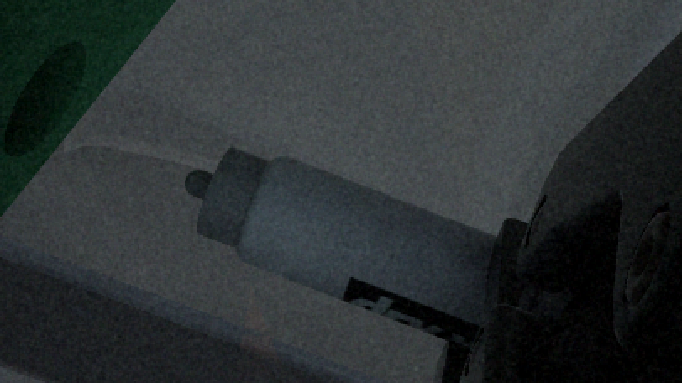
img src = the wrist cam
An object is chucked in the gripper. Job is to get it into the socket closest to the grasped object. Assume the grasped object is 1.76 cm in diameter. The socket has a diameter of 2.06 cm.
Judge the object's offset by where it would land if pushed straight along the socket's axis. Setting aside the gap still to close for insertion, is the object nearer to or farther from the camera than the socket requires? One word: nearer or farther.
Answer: nearer

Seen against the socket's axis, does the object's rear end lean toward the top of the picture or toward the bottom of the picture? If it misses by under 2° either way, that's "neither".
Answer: Up

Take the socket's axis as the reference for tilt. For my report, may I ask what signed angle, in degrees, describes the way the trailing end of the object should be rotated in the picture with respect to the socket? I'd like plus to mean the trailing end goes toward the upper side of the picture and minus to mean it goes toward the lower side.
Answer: -8°
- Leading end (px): [185, 178]
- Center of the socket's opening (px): [47, 99]
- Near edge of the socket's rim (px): [24, 87]
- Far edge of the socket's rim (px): [66, 110]
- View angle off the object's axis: 78°
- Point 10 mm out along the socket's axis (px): [102, 130]
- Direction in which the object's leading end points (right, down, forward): [-0.93, -0.36, -0.01]

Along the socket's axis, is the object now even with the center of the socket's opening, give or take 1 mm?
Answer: No
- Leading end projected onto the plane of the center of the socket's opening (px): [39, 97]
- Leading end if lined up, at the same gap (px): [190, 179]
